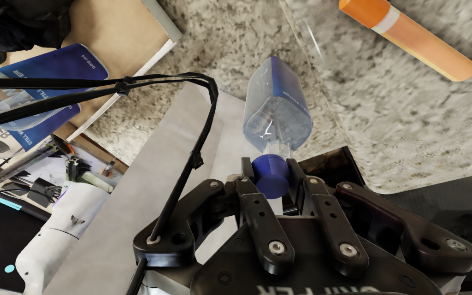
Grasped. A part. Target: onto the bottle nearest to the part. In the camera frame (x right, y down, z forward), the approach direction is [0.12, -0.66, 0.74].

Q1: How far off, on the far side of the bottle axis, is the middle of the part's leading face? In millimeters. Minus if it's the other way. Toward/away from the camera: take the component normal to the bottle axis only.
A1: -3.4
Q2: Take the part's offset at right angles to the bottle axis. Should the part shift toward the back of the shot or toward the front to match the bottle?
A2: Toward the back
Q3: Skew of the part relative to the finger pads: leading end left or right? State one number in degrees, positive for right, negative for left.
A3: 0
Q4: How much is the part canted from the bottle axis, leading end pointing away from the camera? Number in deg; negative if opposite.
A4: 8
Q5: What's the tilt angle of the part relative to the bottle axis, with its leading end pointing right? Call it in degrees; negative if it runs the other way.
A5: -8
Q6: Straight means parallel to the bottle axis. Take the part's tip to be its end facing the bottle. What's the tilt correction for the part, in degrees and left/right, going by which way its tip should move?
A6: 8° right
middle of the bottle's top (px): [278, 163]
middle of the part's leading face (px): [268, 168]
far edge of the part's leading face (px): [269, 183]
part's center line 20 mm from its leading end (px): [271, 186]
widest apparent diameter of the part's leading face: 39 px
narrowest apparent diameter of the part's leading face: 29 px
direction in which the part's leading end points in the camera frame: [0.00, -0.55, 0.84]
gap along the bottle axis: 9.4 mm
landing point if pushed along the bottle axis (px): [268, 160]
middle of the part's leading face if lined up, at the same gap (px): [278, 171]
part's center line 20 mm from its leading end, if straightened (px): [268, 188]
